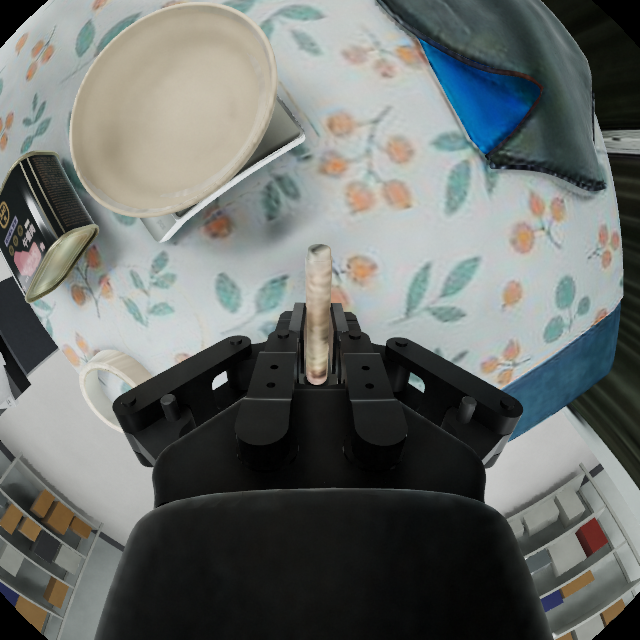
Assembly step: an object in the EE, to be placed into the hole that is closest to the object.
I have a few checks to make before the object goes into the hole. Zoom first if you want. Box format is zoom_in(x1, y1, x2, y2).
zoom_in(270, 320, 370, 420)
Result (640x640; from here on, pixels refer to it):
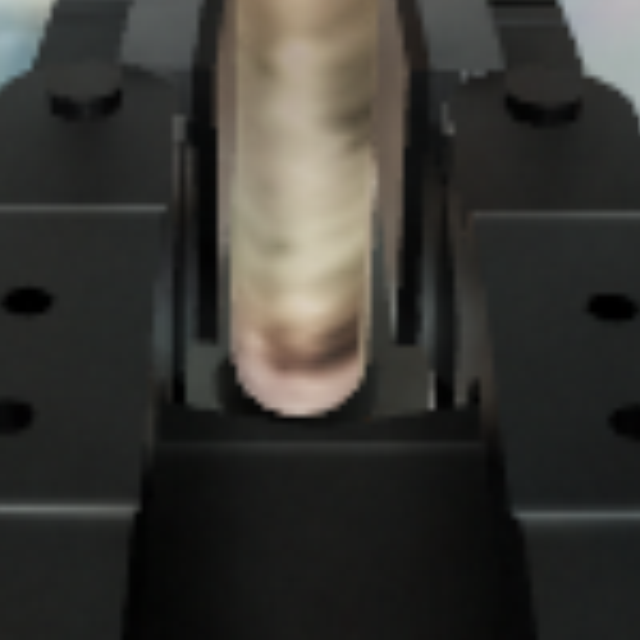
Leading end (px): (299, 387)
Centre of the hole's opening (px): (298, 383)
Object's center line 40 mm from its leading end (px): (305, 55)
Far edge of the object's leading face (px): (299, 350)
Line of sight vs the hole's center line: 54 degrees
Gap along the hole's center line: 2.4 mm
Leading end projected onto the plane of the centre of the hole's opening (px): (299, 406)
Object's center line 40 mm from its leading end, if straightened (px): (302, 17)
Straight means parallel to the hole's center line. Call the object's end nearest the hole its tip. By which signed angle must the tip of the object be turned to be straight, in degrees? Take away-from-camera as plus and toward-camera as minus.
-9°
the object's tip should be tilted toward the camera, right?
yes
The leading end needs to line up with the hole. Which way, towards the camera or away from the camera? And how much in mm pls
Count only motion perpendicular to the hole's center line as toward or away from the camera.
Away, 3.9 mm
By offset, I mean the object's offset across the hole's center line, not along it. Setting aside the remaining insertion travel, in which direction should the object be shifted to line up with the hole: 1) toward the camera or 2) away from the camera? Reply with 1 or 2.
2
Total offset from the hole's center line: 3.9 mm
